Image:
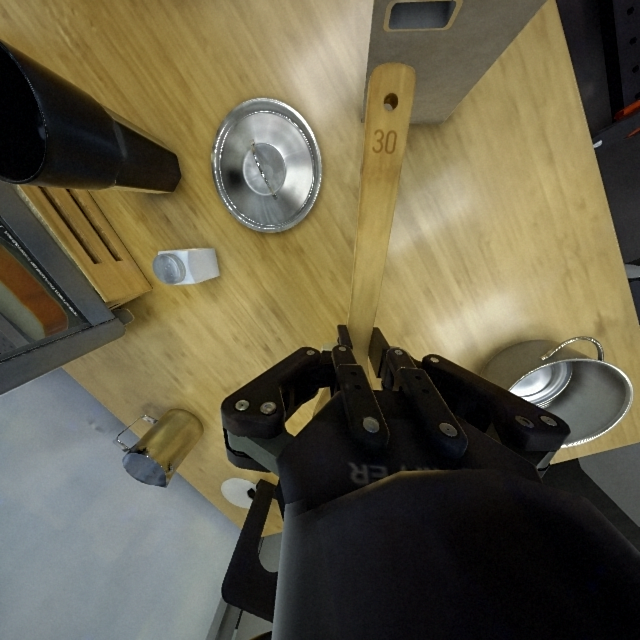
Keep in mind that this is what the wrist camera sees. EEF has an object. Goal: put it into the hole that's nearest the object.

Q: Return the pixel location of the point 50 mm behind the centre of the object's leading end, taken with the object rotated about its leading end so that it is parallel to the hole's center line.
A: [379, 176]
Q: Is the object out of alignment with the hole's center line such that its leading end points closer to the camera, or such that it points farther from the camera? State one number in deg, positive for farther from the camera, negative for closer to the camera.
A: 2.5
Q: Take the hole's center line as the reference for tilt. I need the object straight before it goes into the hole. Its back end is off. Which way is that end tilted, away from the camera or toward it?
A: Toward the camera.
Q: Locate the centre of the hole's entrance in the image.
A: [420, 16]
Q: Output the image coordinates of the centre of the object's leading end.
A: [393, 66]
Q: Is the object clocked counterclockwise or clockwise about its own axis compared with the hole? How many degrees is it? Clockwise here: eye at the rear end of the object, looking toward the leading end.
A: Clockwise, 6.9°
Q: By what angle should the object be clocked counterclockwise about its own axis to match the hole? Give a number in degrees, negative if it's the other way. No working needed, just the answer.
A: 6.9
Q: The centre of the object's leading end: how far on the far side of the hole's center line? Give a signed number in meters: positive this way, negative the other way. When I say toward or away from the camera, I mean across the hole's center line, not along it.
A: 0.003
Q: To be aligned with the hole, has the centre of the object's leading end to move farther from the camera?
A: No
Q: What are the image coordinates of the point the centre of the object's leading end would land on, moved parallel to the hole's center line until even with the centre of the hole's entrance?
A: [399, 23]
